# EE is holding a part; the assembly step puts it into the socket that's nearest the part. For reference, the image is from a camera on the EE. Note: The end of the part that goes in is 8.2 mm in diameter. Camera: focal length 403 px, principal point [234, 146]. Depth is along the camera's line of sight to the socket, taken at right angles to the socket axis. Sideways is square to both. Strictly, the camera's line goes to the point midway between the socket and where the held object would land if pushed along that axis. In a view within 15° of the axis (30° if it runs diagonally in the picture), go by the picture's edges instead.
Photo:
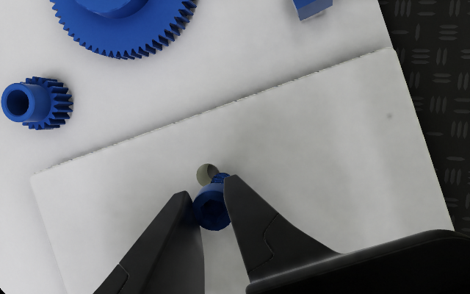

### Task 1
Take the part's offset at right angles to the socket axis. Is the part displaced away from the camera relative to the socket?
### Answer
No
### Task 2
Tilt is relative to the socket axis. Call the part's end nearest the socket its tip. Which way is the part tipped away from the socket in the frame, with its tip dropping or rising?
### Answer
rising
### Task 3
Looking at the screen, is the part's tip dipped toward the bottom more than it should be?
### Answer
No
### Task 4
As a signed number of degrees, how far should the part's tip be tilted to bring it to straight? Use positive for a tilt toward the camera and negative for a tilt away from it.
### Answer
+3°
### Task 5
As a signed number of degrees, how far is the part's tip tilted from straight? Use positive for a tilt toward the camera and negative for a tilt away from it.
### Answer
-3°
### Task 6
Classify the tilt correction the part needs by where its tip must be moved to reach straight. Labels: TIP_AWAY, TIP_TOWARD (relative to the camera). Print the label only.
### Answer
TIP_TOWARD
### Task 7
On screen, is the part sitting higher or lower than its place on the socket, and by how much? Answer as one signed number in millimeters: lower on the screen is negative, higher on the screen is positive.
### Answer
-5 mm
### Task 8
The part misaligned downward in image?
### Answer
Yes
